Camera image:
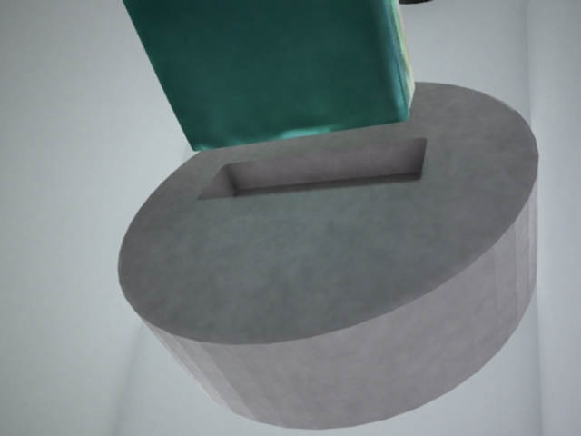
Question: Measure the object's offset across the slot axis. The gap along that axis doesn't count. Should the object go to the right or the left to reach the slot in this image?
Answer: The left

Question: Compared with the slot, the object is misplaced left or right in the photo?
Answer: Right

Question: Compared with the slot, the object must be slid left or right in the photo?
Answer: Left

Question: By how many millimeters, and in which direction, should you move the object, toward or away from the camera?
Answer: 10 mm toward the camera
